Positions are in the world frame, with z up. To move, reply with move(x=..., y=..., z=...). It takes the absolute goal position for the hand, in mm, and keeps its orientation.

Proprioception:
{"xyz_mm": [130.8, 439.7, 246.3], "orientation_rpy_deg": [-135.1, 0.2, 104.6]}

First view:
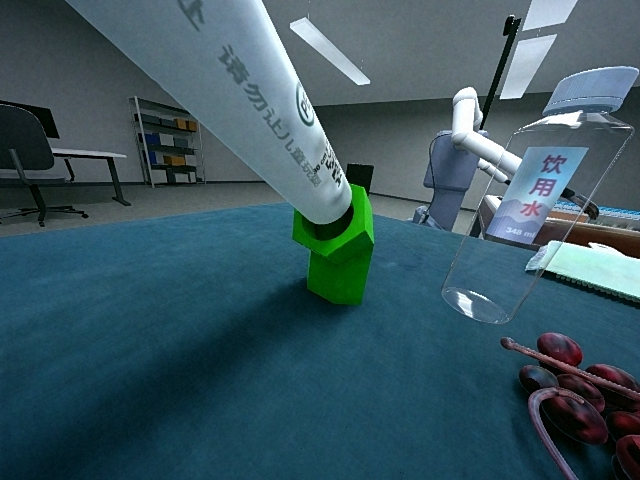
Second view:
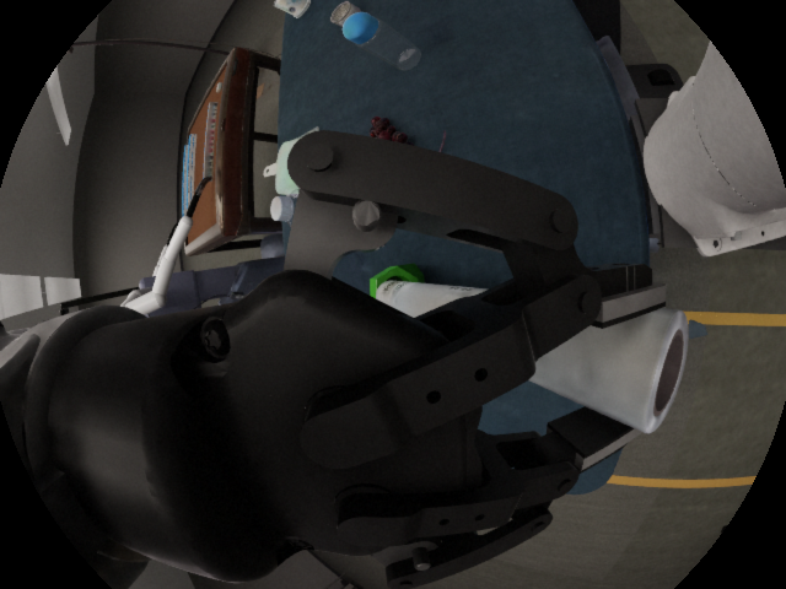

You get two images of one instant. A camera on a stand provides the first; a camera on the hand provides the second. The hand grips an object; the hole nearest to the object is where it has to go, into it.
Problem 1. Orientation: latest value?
[-135.1, 0.2, 104.6]
